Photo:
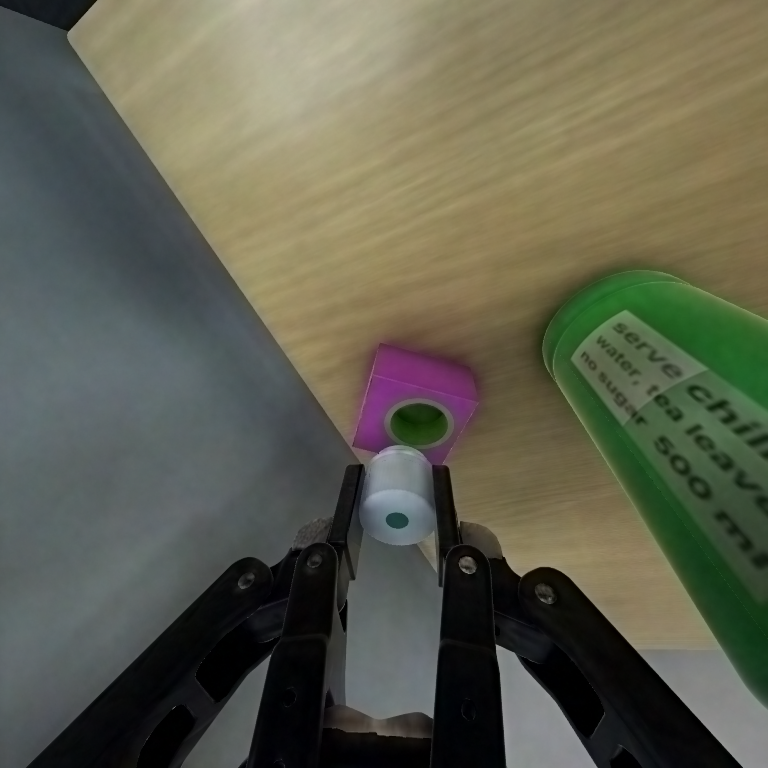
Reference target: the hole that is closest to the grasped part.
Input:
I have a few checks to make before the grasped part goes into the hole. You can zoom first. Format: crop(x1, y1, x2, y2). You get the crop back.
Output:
crop(280, 330, 520, 570)
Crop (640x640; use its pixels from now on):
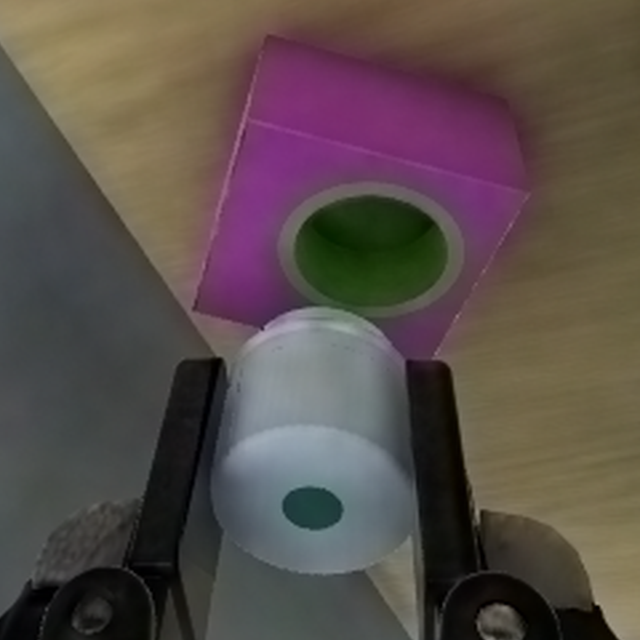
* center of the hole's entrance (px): (370, 254)
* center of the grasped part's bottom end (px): (322, 366)
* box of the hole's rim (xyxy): [293, 195, 447, 307]
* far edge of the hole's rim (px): (367, 307)
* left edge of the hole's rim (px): (293, 250)
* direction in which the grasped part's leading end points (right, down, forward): [0.10, -0.45, 0.89]
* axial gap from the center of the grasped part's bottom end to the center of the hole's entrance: 32.4 mm
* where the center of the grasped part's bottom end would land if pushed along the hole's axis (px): (330, 237)
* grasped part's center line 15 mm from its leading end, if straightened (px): (317, 444)
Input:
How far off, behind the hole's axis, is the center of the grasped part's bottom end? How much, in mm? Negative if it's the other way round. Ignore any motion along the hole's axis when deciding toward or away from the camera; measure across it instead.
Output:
-4.1
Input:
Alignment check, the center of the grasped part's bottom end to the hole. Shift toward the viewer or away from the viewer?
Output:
away
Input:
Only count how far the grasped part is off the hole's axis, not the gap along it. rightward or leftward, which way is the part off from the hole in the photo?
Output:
leftward
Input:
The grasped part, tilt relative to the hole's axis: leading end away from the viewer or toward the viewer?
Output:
away
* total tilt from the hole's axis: 10°
